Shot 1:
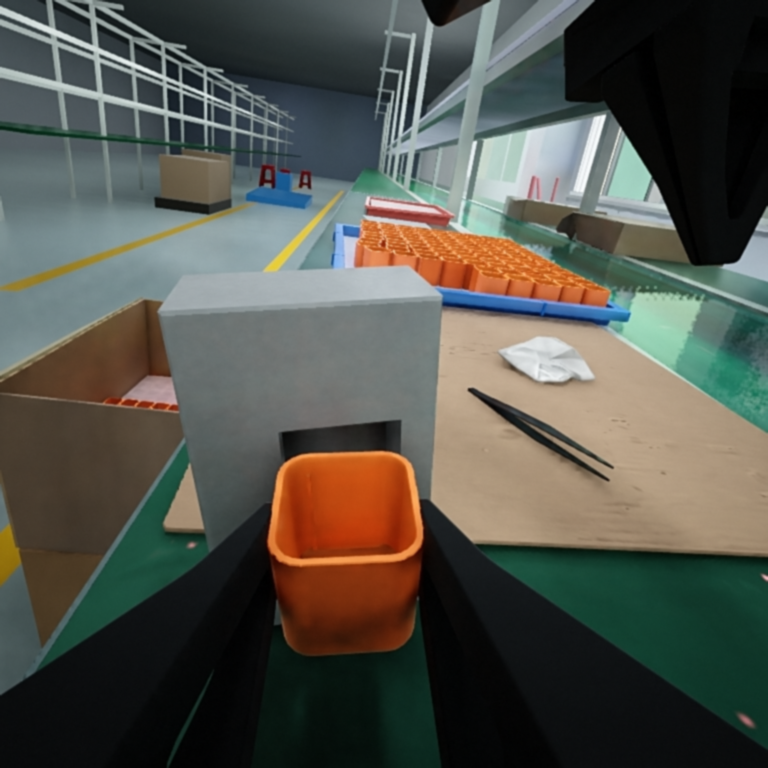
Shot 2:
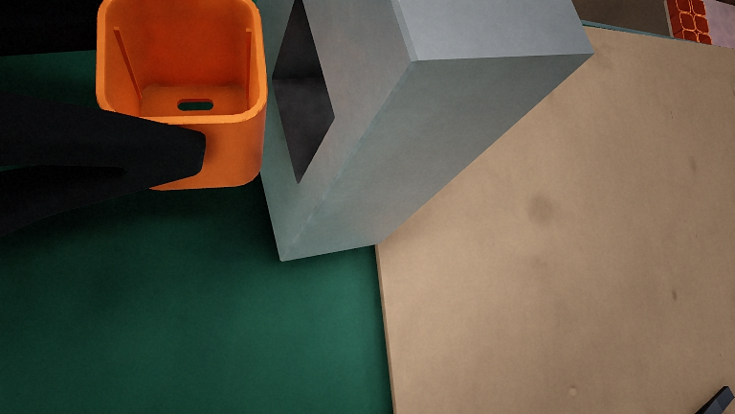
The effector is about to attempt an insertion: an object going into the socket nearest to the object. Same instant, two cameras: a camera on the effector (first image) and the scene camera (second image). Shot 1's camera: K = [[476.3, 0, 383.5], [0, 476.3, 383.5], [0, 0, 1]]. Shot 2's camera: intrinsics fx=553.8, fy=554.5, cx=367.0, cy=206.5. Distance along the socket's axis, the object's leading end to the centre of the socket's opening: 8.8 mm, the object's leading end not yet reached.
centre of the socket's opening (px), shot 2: (298, 95)
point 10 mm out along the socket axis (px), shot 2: (257, 97)
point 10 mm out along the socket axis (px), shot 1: (348, 503)
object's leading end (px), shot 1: (347, 501)
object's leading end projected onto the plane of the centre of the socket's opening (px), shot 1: (343, 481)
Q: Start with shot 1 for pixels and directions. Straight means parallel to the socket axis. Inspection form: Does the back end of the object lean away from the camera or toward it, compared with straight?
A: The back end leans 6° away from the camera.
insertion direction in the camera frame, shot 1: [-0.20, -0.43, 0.88]
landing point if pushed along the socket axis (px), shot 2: (297, 94)
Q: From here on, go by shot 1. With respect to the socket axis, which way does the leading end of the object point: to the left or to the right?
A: right
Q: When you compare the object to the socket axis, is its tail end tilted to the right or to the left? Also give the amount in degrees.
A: left, 8 degrees
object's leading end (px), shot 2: (262, 97)
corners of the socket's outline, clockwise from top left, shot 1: (278, 432), (401, 419), (399, 521), (289, 537)
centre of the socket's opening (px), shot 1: (343, 480)
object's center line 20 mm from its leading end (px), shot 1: (348, 565)
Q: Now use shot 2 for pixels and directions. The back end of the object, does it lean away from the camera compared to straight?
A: Yes
